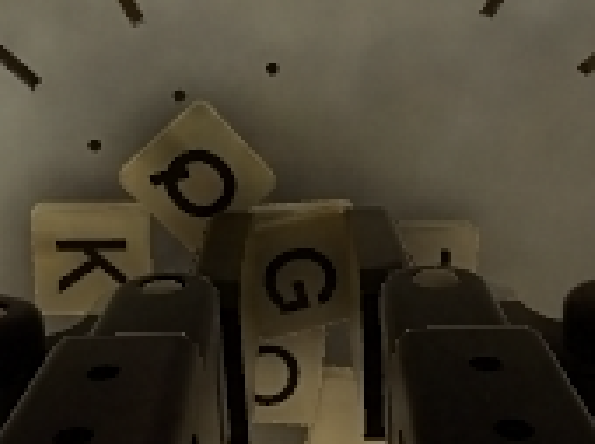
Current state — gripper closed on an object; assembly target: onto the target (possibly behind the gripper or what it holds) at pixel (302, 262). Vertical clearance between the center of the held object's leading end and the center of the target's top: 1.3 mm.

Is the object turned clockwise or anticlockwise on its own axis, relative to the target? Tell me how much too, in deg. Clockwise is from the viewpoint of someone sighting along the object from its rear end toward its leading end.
Anticlockwise, 12°
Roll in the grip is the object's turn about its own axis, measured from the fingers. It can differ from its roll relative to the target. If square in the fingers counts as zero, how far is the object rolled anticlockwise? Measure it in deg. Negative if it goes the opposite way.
13
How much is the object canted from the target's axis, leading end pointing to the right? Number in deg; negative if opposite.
4
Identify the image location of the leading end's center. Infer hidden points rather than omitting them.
(300, 267)
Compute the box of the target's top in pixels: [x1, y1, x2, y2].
[241, 204, 360, 319]
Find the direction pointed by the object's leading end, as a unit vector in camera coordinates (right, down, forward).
[0.01, -0.27, 0.96]
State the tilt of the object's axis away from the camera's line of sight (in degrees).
21°
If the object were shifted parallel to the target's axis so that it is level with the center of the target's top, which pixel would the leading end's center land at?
(300, 265)
